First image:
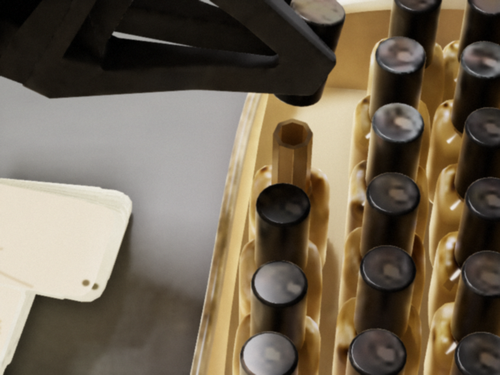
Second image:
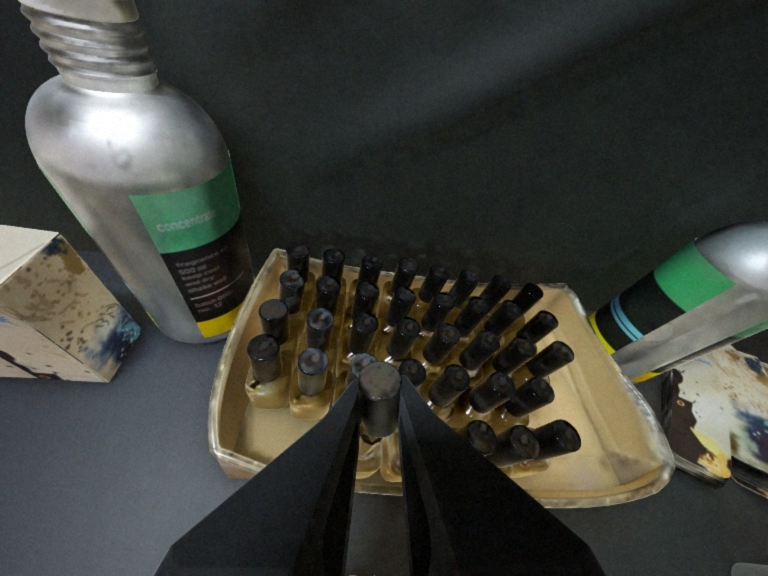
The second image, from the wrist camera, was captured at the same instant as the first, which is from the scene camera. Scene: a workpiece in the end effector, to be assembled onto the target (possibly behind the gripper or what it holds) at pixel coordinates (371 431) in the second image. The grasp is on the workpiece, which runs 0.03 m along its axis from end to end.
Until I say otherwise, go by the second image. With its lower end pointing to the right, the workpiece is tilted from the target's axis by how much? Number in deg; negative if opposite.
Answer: +12
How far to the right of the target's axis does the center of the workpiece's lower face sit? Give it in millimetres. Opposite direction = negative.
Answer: +0.1
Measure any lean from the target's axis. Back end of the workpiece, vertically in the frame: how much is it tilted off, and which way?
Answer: 10°, up
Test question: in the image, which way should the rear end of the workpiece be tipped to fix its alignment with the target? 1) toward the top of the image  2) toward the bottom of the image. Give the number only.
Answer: 2
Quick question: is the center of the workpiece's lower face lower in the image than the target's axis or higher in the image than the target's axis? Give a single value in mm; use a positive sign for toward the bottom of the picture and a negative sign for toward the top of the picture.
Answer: 0.0
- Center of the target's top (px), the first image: x=292, y=134
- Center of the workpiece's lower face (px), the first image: x=295, y=90
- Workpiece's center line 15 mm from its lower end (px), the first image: x=306, y=49
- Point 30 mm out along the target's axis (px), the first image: x=296, y=67
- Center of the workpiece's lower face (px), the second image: x=380, y=419
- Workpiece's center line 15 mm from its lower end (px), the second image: x=379, y=400
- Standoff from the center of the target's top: 19.9 mm
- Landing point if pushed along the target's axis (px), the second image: x=371, y=431
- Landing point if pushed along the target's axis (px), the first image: x=293, y=134
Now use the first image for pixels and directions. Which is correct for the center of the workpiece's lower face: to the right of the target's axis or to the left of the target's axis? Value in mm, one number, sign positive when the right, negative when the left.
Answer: 0.0
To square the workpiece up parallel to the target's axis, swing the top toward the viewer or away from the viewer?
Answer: Toward
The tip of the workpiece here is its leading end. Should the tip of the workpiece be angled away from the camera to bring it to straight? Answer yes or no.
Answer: yes
